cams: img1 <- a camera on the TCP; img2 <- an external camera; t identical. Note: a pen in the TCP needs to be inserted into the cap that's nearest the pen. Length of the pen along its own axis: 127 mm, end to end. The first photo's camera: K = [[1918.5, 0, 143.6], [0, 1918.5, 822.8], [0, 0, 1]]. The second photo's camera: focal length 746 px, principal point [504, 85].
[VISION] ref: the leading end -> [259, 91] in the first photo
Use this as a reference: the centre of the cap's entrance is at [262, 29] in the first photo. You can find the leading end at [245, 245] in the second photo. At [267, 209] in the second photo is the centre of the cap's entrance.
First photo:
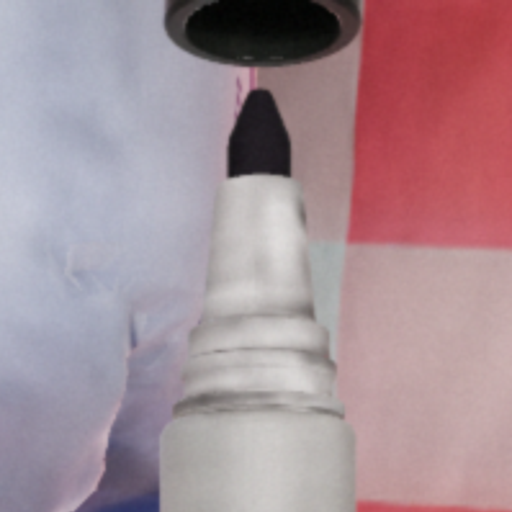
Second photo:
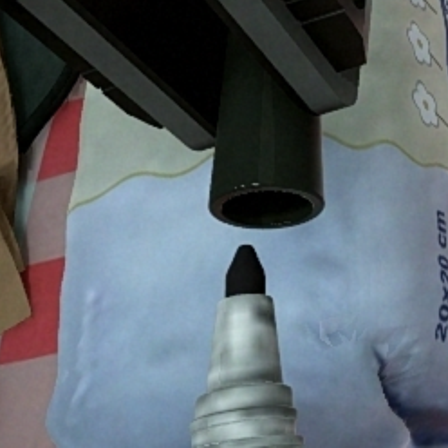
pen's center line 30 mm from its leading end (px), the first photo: [258, 469]
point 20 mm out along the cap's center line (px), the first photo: [258, 272]
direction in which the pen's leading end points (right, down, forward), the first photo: [0.00, -1.00, -0.04]
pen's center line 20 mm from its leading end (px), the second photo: [245, 402]
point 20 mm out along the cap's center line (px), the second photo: [264, 350]
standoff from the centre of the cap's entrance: 6.9 mm
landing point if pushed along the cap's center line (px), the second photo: [247, 199]
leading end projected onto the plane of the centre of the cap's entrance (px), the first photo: [261, 5]
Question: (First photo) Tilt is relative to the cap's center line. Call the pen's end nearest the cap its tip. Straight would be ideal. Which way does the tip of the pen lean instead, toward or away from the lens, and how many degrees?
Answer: Toward the lens, 2°
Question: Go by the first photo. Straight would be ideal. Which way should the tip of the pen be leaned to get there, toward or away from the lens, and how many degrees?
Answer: Away from the lens, 2°
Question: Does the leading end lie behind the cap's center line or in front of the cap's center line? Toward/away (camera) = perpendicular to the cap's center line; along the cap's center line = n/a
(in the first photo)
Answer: in front
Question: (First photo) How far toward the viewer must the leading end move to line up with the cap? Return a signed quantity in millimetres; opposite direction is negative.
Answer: -4.6
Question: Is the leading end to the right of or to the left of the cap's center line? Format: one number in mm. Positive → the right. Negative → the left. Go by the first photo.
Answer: -0.2
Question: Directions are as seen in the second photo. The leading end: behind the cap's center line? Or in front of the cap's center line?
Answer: in front
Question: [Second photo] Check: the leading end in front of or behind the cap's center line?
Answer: in front
